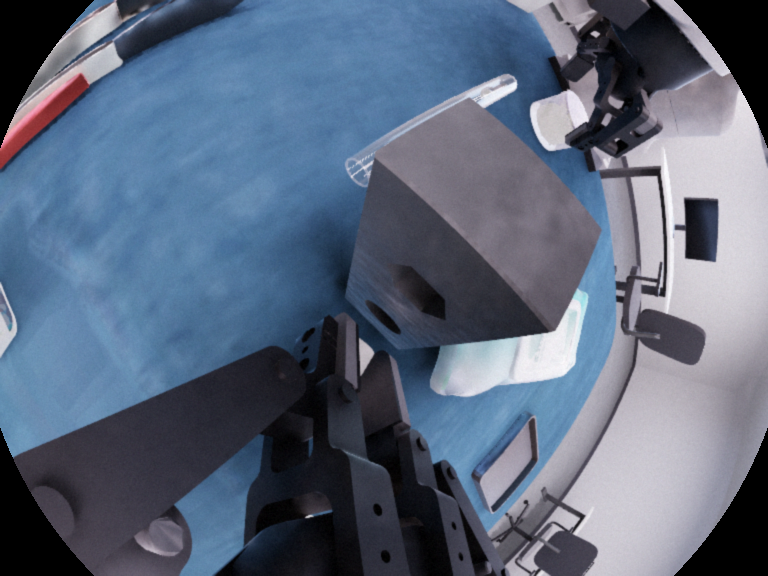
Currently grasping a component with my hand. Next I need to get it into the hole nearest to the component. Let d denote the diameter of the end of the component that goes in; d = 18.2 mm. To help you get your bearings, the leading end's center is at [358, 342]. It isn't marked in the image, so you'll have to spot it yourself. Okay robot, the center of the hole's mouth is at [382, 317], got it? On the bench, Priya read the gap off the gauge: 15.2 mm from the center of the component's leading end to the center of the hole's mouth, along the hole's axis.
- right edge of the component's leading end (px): [374, 353]
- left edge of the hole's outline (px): [365, 300]
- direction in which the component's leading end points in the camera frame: [0.56, -0.73, 0.39]
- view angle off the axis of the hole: 78.1°
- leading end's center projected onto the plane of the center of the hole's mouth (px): [384, 316]
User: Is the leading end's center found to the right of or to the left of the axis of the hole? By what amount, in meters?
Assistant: 0.000 m
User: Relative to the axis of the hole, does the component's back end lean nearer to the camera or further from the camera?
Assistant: nearer
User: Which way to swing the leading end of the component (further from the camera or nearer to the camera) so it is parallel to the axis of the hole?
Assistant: nearer
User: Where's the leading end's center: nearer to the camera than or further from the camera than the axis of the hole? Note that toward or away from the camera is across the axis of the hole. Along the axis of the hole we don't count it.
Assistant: nearer
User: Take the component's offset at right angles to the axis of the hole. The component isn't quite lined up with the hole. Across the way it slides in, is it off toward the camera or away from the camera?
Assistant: toward
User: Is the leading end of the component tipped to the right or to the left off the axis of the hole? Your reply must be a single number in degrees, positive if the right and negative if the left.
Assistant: -7.8
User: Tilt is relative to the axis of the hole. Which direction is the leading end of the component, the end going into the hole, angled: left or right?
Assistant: left
